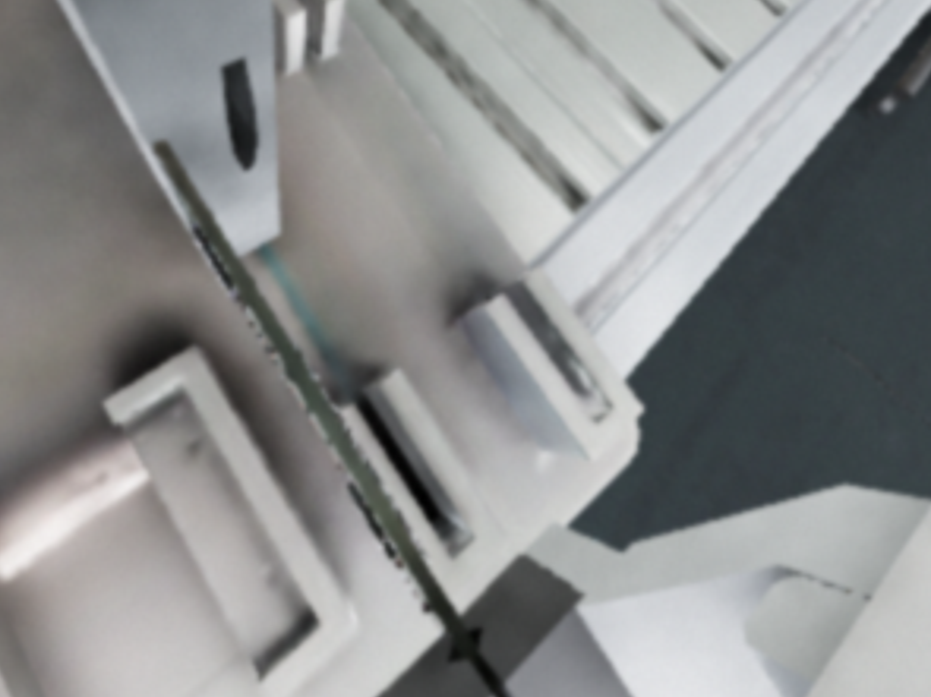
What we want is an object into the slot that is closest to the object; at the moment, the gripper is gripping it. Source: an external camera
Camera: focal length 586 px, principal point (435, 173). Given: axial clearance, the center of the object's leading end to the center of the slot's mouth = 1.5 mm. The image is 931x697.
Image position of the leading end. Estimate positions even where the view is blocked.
(180, 187)
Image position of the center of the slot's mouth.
(242, 125)
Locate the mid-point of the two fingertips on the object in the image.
(483, 683)
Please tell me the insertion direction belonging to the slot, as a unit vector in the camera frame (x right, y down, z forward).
[-0.57, -0.80, 0.18]
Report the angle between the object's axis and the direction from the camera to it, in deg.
69
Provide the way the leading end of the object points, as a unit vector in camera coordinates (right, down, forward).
[-0.57, -0.81, 0.17]
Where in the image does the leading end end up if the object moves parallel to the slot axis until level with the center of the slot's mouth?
(174, 178)
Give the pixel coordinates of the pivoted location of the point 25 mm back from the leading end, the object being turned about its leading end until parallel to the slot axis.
(276, 347)
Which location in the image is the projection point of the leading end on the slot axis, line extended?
(248, 134)
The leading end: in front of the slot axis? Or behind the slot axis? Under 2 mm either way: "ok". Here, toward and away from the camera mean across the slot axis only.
behind
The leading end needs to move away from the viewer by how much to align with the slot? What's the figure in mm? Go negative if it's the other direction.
-5.0
